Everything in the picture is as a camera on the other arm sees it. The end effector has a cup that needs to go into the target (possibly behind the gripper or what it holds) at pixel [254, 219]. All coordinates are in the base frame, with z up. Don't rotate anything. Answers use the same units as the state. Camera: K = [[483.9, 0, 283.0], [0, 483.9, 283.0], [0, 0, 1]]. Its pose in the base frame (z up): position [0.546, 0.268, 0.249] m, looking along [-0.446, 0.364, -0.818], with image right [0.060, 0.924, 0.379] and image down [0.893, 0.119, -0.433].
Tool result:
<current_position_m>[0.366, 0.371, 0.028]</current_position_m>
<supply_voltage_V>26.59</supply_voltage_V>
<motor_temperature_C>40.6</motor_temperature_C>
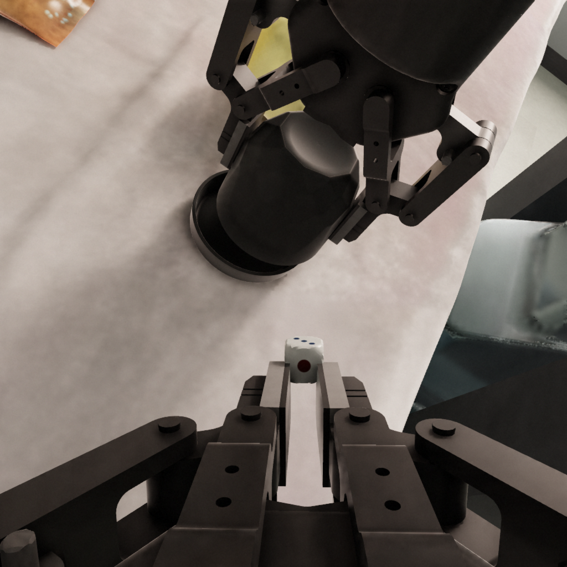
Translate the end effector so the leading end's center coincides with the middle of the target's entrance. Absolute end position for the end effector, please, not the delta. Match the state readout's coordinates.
[0.364, 0.362, 0.018]
